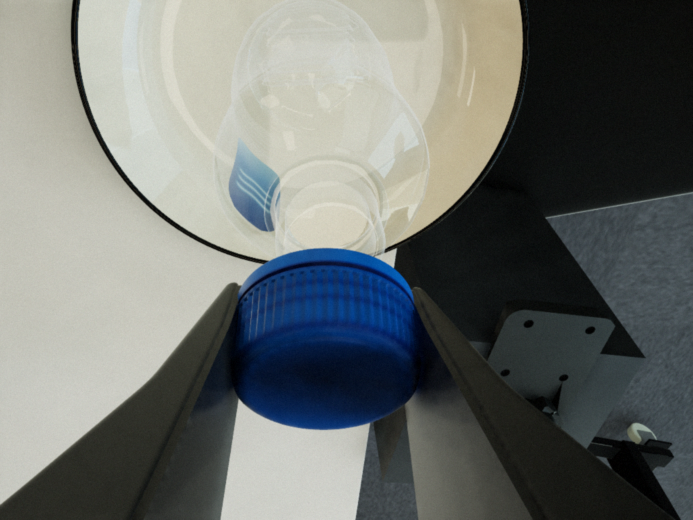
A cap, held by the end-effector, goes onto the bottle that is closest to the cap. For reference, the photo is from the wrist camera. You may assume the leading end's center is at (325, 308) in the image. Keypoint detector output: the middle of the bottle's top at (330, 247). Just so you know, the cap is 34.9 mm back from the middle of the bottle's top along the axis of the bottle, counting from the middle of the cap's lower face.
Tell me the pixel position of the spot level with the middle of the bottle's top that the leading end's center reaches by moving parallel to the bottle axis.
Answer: (317, 212)
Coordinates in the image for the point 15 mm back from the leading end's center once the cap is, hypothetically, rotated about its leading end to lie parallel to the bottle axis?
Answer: (330, 367)
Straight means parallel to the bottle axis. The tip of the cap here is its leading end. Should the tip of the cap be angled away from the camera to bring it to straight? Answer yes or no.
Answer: yes
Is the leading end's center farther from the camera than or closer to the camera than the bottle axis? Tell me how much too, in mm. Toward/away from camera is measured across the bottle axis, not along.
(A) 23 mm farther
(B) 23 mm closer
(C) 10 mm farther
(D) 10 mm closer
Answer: D
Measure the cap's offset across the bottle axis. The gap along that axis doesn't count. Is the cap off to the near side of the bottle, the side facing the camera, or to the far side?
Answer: near
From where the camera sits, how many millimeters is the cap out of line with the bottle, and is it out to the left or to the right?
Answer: 2 mm, to the left
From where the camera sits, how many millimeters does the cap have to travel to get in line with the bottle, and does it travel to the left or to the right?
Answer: 2 mm, to the right
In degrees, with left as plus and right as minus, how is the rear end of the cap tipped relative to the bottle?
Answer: +4°
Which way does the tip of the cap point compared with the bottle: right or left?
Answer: Right
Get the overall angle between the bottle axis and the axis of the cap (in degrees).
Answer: 13°
